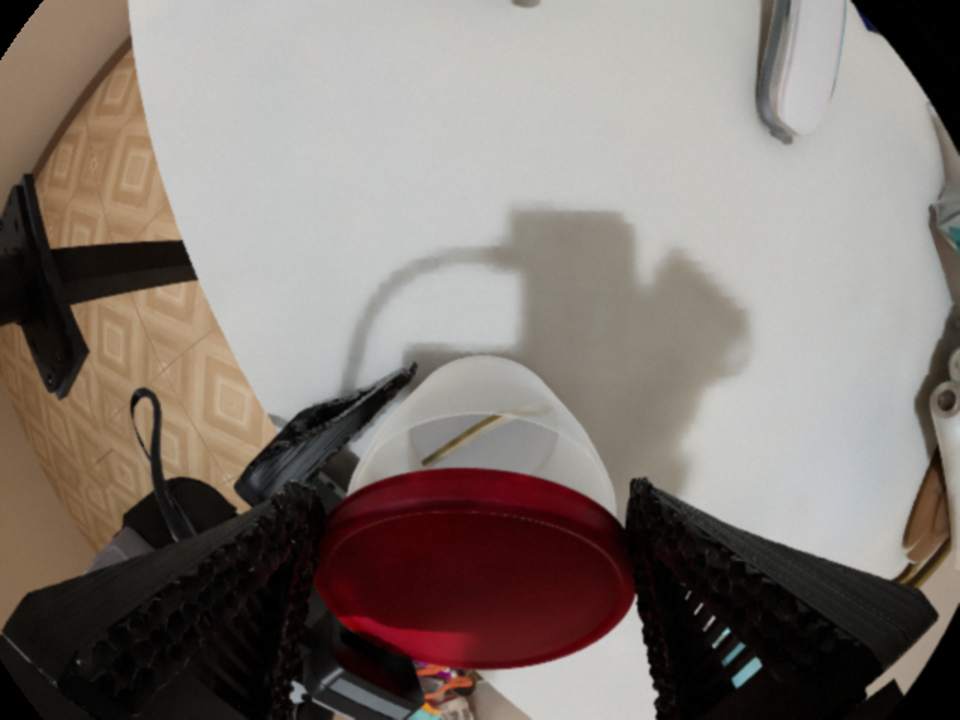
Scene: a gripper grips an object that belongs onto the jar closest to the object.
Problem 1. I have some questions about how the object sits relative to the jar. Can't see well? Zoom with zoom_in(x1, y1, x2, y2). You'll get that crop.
zoom_in(230, 220, 730, 720)
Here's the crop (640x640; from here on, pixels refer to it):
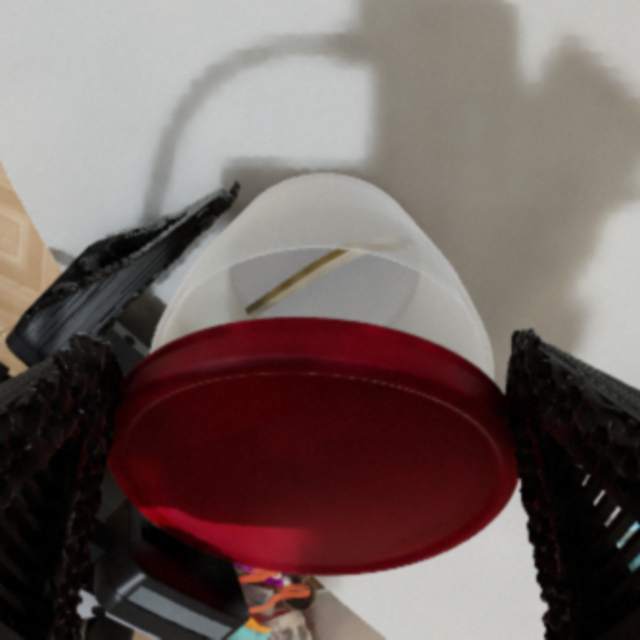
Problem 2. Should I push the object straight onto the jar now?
Not yet. Swing the object's tail end 8 degrees toward the viewer, pivoting on its leading end. Shift the object 1.5 mm to the right and 8.7 mm toward the viewer. Then push it straight on.
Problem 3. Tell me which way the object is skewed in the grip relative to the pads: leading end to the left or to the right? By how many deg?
4 degrees right
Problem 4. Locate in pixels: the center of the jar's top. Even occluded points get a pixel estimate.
[320, 405]
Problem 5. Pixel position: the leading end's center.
[312, 469]
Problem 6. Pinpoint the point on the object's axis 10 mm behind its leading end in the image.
[309, 503]
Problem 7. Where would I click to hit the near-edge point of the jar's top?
[326, 241]
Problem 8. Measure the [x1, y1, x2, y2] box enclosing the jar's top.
[147, 245, 494, 508]
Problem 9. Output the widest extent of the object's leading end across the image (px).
402
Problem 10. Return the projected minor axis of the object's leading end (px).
233
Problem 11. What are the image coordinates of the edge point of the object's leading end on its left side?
[119, 444]
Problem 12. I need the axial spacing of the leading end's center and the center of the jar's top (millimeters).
15.0
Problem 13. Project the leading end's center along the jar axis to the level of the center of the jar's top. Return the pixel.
[313, 428]
